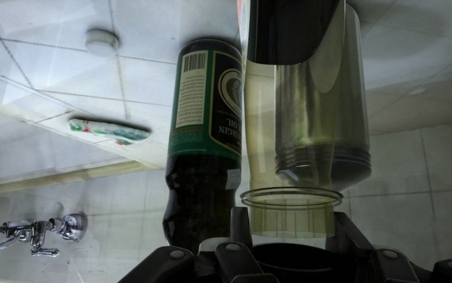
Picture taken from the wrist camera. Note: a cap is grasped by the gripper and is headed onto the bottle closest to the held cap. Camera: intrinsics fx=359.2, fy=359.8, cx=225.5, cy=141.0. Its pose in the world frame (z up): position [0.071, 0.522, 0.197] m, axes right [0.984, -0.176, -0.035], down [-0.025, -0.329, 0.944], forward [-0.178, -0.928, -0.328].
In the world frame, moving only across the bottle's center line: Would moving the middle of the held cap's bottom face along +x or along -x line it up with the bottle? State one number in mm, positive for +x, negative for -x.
-0.3
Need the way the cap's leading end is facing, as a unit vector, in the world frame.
[0.07, 0.30, -0.95]
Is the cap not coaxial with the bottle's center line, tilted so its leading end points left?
No
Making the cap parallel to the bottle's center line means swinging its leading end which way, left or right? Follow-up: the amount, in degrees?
4° left
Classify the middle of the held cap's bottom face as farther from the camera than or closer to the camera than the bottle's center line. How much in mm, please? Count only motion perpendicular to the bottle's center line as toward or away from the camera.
Unclear from this view: somewhere between 8.0 mm closer and 12.0 mm farther. I'd look again from closer, or from another side.
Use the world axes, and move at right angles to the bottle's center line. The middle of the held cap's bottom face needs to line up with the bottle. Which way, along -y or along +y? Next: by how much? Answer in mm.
Unclear from this view: probably between 15.0 mm -y and 4.0 mm +y. I'd look again from closer, or from another side.
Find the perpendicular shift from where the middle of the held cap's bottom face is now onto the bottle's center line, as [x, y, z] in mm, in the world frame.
[-0.3, -0.4, 0.0]
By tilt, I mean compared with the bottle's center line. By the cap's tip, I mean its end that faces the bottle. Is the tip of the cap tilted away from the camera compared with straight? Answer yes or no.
no
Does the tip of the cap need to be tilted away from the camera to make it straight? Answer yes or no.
yes
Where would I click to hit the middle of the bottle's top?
(291, 234)
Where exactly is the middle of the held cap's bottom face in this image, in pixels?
(292, 254)
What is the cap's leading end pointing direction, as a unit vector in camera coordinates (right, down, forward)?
[0.05, -1.00, 0.03]
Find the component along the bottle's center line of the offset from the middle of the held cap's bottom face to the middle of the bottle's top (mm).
7.9
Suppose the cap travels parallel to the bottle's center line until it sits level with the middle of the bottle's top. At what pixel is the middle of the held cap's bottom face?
(291, 234)
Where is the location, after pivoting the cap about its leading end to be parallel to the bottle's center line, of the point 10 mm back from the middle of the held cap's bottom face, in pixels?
(293, 280)
